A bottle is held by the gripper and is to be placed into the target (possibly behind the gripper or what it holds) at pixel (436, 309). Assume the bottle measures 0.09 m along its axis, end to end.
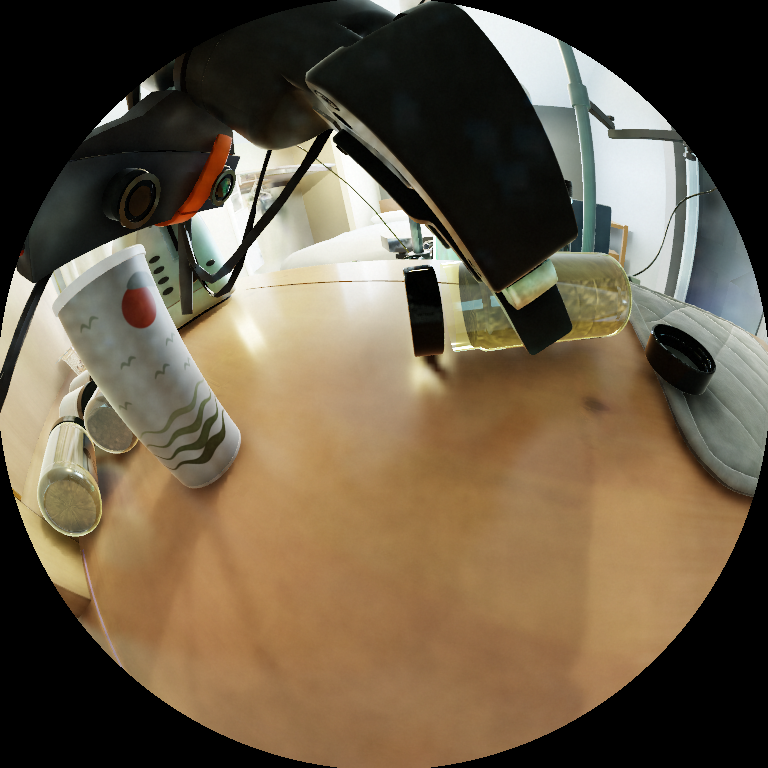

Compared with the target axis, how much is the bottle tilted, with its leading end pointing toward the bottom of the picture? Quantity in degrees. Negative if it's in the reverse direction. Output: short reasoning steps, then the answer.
Leading end at x=447, y=307
50 mm back along its center line: x=549, y=297
If it were straight, that would be at x=546, y=301
The difference has a component of 3.7 px toward the top of the picture
At about 2.1 px/mm, that's 3.7 / 2.1 = 1.8 mm
Its back end leans asin(1.8 / 50) = 2° that way, so its leading end points toward the bottom of the picture
Answer: +2
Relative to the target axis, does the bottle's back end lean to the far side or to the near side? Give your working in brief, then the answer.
Leading end at x=447, y=307
50 mm back along its center line: x=549, y=297
If it were straight, that would be at x=546, y=301
The difference has a component of 2.8 px to the near side
At about 1.0 px/mm, that's 2.8 / 1.0 = 2.8 mm
Its back end leans asin(2.8 / 50) = 3° that way, so its leading end points to the far side
Answer: near side
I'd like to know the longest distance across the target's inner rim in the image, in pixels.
85 px
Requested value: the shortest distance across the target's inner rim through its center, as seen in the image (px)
10 px
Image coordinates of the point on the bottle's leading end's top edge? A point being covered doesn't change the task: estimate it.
x=440, y=263
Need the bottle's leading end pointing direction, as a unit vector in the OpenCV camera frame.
[-0.97, 0.13, 0.18]
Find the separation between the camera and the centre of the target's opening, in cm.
13.1 cm
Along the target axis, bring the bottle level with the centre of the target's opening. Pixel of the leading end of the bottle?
x=439, y=308
